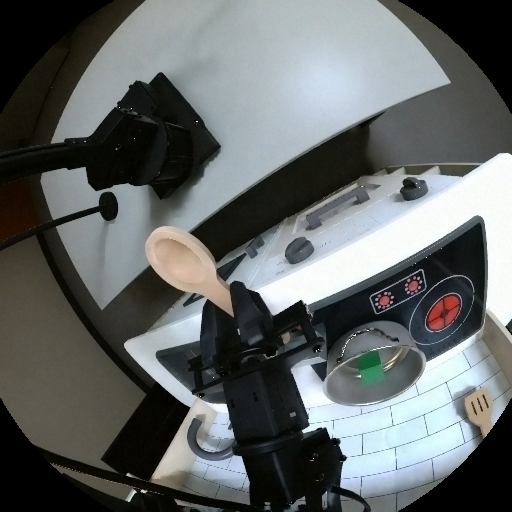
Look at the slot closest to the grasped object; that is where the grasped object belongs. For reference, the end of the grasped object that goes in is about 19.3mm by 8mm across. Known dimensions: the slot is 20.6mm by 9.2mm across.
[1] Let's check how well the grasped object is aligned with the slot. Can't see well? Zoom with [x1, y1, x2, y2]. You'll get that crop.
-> [240, 310, 340, 410]
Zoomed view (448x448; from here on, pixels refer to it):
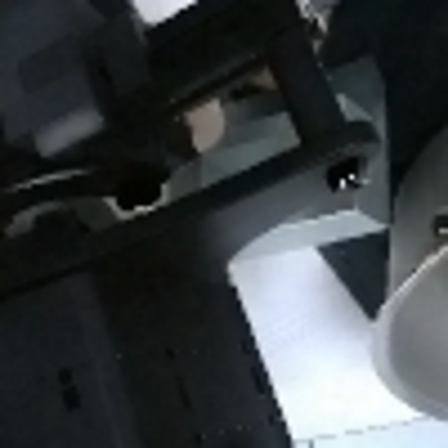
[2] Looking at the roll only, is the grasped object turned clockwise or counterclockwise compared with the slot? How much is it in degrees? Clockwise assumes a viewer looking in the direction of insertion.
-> Counterclockwise, 17°
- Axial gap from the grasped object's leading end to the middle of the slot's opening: 6.7 mm
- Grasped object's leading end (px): (199, 137)
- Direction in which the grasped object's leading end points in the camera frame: [0.60, 0.63, 0.49]
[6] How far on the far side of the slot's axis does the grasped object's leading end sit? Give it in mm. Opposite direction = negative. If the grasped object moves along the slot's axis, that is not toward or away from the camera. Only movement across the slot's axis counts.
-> 9.0
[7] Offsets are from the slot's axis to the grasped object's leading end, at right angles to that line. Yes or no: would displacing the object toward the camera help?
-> Yes
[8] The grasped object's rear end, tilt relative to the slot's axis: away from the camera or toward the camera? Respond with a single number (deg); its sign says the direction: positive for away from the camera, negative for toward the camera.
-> 3
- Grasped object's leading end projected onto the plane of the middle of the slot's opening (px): (214, 145)
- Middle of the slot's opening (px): (241, 164)
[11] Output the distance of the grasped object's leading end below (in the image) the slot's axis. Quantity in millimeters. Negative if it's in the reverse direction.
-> -0.6
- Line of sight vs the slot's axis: 33°
